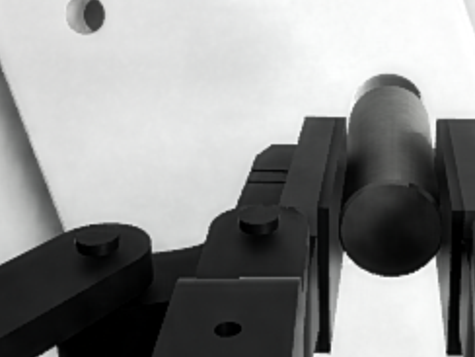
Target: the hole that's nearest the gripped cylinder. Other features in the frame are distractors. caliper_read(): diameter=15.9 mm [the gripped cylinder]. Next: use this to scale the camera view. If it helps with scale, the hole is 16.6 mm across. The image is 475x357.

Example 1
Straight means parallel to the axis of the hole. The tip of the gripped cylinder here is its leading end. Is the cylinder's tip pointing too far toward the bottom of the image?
No
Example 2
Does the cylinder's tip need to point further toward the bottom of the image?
Yes
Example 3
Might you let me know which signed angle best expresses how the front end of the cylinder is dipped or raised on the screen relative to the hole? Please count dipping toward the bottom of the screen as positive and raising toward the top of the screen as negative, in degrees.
-13°
